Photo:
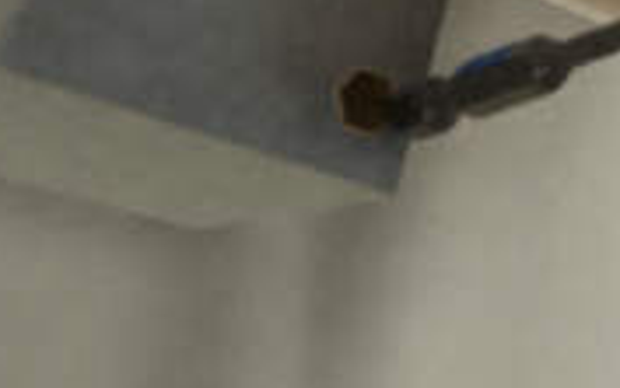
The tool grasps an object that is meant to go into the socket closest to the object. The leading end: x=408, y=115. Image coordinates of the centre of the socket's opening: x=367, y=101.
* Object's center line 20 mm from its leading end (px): x=516, y=74
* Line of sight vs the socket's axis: 37.7°
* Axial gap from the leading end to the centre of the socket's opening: 1.6 mm
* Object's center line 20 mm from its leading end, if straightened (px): x=524, y=92
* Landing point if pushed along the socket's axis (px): x=399, y=116

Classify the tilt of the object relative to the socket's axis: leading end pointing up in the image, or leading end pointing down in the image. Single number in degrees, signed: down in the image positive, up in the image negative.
6.4

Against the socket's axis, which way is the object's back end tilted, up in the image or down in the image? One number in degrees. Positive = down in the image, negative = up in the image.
-6.4

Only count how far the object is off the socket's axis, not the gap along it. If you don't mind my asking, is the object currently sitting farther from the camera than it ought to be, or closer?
farther

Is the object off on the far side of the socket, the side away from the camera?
Yes

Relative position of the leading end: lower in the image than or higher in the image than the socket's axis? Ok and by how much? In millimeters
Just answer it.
2.6 mm lower

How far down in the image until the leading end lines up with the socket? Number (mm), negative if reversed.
-2.6
